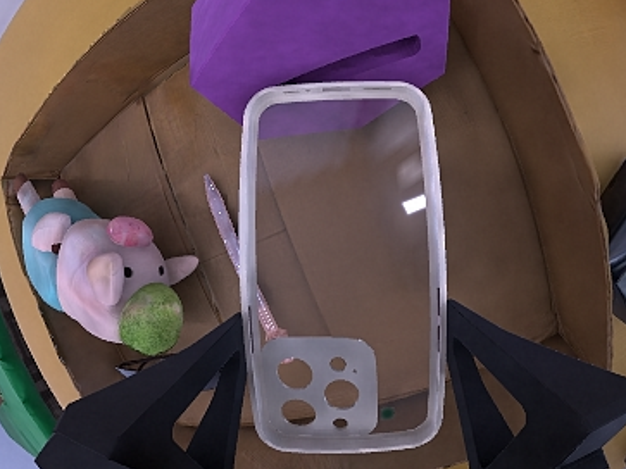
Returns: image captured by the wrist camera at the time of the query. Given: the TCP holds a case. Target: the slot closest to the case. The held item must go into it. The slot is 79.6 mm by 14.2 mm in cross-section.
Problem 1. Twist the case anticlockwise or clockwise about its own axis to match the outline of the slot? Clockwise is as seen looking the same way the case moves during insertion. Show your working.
Across its leading end, its midline runs from x=264, y=90 to x=407, y=84
Matched to the slot, that would run from x=269, y=97 to x=409, y=76
So it's rolled about 13° clockwise
Answer: Anticlockwise
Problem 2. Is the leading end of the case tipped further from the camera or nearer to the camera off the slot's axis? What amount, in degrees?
4° nearer
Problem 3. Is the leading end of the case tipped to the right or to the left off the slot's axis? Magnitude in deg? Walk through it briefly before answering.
Leading end at x=335, y=85
50 mm back along its center line: x=340, y=205
If it were straight, that would be at x=372, y=197
The difference has a component of 33.9 px to the left
At about 2.77 px/mm, that's 33.9 / 2.77 = 12.2 mm
Its back end leans asin(12.2 / 50) = 14° that way, so its leading end points to the right
Answer: 14° right
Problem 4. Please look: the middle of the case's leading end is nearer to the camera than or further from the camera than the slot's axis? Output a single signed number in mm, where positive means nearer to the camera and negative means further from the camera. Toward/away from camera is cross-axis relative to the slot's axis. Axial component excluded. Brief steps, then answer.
Leading end at x=335, y=85, slot at x=335, y=72
Gap along the axis ≈ 9.3 mm
Pushed straight in, it lands at x=330, y=68
Its miss has a component of 4.8 px nearer to the camera
Scale that way ≈ 1.4 px/mm
Offset = 4.8 / 1.4 = 3.4 mm
Answer: +3.4
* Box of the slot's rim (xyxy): [252, 36, 420, 110]
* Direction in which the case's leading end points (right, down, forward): [-0.04, -0.99, 0.15]
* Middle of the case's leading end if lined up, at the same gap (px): x=340, y=88
